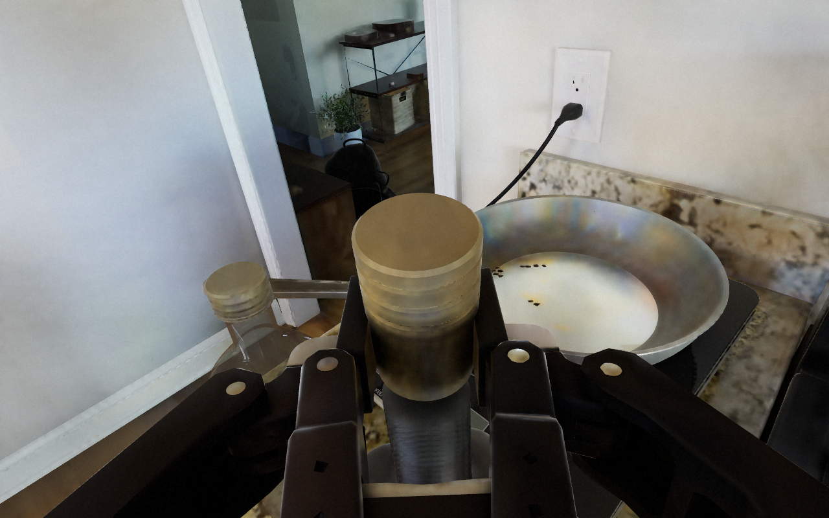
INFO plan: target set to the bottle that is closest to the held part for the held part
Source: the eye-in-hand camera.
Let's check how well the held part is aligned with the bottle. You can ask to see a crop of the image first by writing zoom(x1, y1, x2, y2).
zoom(240, 160, 580, 500)
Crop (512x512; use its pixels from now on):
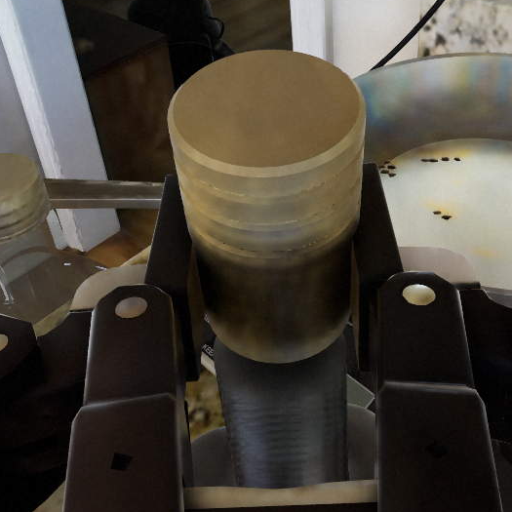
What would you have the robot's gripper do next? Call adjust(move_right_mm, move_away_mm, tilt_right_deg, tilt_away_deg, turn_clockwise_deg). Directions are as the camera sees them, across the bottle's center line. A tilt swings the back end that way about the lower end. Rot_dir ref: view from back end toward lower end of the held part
adjust(-0.8, -0.4, -1, 8, 0)
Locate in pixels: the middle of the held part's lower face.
(278, 297)
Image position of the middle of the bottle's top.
(279, 347)
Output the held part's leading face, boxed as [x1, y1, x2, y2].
[205, 241, 352, 364]
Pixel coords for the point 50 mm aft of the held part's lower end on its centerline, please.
(266, 108)
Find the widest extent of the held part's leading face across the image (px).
147 px
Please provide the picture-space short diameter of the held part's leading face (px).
122 px
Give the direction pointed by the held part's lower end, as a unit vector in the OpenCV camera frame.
[0.05, 0.74, 0.67]
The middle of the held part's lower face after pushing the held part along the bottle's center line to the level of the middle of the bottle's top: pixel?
(282, 345)
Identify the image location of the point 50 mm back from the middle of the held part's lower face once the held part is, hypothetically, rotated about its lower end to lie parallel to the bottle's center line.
(258, 84)
